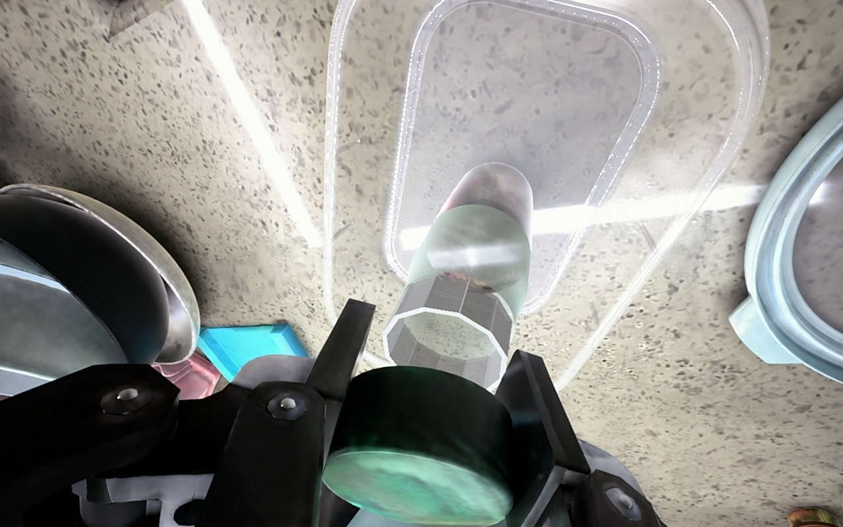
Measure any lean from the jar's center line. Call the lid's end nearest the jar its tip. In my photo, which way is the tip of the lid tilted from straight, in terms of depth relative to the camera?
Toward the camera

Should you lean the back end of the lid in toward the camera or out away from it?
toward

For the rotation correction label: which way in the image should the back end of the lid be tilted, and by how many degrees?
Left, 8°

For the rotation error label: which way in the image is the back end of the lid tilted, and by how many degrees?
Right, 8°

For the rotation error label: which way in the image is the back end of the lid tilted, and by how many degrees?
Right, 8°
